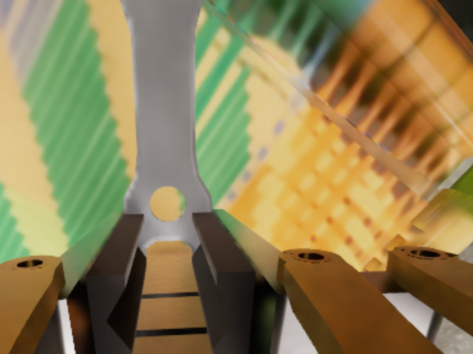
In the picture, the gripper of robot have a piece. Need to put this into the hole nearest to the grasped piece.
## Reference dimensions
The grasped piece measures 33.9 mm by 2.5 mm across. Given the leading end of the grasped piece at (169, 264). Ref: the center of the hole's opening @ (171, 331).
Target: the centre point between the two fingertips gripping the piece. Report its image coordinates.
(168, 240)
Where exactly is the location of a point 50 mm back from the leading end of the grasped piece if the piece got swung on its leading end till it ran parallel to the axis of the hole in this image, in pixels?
(163, 126)
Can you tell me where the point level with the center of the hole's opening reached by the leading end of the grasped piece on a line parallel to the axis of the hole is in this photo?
(172, 332)
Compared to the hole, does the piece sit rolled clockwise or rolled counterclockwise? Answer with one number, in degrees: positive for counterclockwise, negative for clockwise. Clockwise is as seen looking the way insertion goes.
-1.6
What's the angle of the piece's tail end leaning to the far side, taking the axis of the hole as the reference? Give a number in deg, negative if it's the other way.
-4.4
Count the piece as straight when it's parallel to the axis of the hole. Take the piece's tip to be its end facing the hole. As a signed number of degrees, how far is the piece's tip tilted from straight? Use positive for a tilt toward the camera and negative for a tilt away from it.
-4.4°
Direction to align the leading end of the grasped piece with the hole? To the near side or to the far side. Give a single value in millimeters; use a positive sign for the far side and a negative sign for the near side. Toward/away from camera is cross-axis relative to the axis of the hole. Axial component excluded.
0.2
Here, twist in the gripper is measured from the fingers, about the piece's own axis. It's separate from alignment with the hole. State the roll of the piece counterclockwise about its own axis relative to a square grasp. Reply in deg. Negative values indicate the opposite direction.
-0.7
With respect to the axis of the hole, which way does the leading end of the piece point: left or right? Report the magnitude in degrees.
Left, 0.8 deg
